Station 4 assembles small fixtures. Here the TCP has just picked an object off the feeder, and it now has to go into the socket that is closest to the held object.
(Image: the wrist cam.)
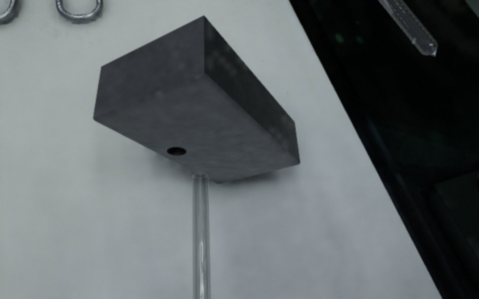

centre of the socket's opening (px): x=176, y=151
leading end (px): x=200, y=175
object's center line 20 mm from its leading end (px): x=200, y=223
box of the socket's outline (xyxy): [166, 147, 186, 155]
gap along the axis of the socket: 10.7 mm
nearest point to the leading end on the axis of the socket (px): x=175, y=174
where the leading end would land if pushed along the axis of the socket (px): x=200, y=152
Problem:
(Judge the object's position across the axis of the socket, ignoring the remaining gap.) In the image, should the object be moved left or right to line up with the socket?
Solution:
Left
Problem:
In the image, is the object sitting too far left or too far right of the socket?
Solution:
Right
